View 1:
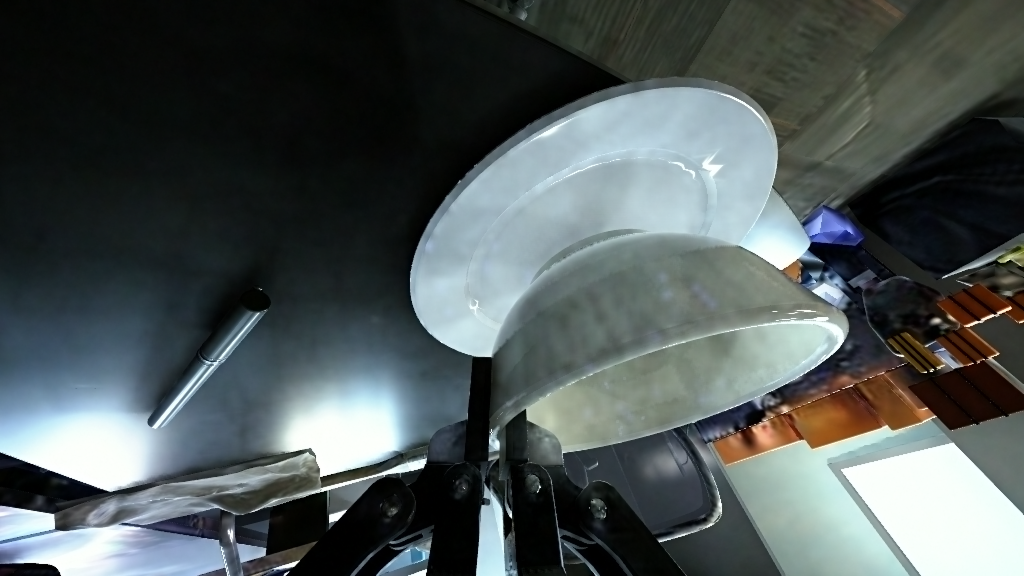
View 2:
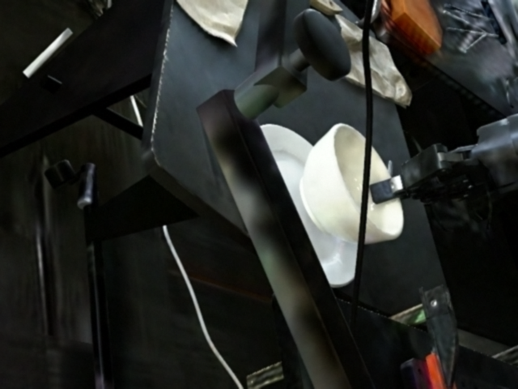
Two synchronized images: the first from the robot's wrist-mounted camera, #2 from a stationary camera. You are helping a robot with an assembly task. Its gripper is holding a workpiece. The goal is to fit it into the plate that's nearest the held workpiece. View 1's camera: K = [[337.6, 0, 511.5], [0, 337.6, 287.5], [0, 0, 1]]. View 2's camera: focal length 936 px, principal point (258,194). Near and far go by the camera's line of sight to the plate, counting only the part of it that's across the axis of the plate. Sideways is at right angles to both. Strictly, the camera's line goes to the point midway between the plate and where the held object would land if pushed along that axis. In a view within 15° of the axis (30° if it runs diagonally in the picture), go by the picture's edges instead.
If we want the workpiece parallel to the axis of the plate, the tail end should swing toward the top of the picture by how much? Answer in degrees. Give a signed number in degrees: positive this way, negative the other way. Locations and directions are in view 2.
2
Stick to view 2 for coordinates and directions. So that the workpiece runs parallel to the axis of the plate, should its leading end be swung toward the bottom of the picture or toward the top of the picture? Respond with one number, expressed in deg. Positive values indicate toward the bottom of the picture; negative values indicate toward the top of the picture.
2
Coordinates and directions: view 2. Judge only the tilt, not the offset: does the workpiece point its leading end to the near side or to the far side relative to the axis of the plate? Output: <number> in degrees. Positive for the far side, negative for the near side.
-4
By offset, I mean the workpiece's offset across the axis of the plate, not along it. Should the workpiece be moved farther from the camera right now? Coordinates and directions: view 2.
No
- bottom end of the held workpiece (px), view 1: (597,281)
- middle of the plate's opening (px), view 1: (594,274)
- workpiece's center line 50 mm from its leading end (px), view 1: (639,376)
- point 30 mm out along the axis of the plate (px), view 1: (619,321)
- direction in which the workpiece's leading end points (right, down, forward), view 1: [-0.19, -0.79, 0.58]
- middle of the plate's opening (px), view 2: (307,202)
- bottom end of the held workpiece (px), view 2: (319,205)
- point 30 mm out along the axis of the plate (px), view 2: (328,190)
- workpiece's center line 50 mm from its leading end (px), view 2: (358,185)
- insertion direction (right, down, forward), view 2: [-0.73, 0.44, 0.52]
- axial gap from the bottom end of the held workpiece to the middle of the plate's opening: 10.1 mm
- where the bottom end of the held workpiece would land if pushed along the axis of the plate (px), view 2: (312,210)
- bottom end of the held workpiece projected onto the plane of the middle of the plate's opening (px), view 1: (589,266)
